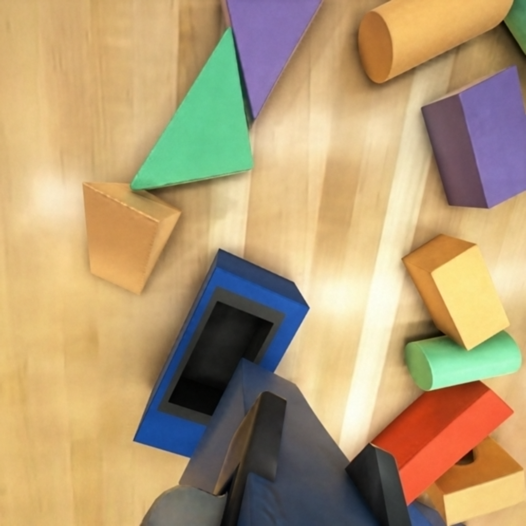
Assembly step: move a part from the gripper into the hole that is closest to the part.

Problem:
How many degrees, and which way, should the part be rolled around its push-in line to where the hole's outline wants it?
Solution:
3° counterclockwise.
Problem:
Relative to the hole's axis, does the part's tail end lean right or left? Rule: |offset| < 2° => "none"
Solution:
none
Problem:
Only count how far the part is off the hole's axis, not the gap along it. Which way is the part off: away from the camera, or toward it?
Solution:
away
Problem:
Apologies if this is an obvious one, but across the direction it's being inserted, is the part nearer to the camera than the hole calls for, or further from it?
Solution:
further
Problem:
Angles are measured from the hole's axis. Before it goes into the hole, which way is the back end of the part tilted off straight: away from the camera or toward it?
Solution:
The back end is tilted 24° toward the camera.
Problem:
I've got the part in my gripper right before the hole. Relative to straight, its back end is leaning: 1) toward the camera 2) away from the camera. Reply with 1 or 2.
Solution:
1
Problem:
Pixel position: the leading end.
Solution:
(239, 431)
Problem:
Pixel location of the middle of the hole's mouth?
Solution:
(220, 363)
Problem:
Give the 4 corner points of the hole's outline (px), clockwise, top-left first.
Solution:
(217, 299), (274, 323), (222, 420), (167, 401)
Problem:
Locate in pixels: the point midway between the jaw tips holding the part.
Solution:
(309, 442)
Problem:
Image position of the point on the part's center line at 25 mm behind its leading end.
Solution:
(239, 450)
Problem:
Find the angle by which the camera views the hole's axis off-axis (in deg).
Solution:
33
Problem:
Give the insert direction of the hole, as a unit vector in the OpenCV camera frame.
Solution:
[-0.10, -0.26, 0.96]
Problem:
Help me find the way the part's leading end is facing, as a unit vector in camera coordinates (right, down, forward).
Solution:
[-0.08, 0.16, 0.98]
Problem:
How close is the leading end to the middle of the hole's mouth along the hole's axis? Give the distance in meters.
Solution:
0.028 m
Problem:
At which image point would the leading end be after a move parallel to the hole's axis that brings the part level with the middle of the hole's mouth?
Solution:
(238, 398)
